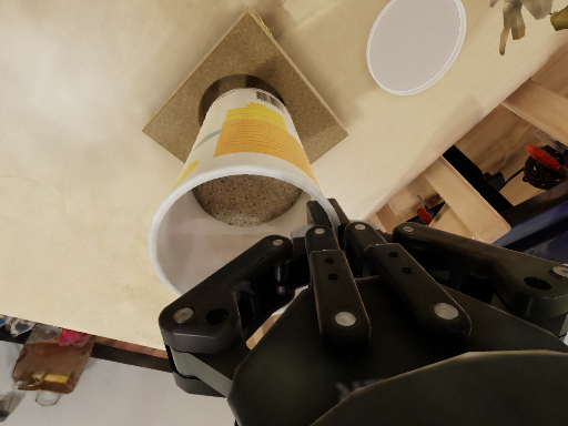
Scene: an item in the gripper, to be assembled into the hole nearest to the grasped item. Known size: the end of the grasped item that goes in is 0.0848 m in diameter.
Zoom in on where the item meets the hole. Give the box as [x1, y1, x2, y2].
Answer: [70, 40, 420, 390]
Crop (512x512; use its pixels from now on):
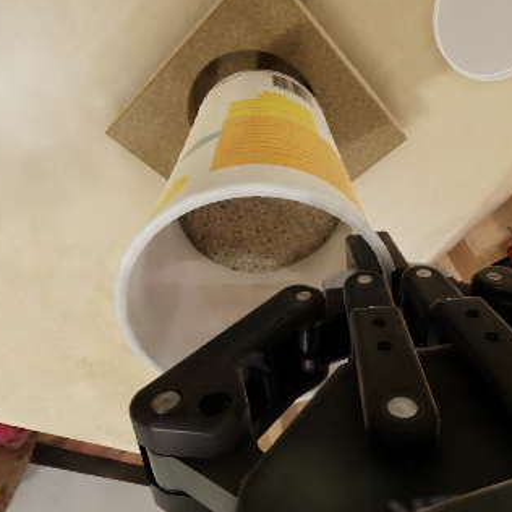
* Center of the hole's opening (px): (254, 118)
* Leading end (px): (263, 138)
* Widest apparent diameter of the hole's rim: 134 px
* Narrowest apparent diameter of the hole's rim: 122 px
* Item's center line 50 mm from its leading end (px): (262, 168)
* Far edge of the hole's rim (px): (253, 175)
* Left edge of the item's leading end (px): (195, 135)
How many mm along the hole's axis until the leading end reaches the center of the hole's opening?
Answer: Hard to tell at this size: about 11 to 45 mm. A closer look would settle it.
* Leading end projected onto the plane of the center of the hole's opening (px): (262, 120)
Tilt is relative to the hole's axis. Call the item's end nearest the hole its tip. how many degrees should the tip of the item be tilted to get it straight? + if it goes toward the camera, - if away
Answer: +8°
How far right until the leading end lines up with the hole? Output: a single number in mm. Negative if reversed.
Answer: -5.9
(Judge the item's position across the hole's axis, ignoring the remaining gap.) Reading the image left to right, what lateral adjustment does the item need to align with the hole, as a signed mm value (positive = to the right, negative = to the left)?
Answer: -5.9 mm
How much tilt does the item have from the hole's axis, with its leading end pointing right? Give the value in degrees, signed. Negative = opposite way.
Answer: 0
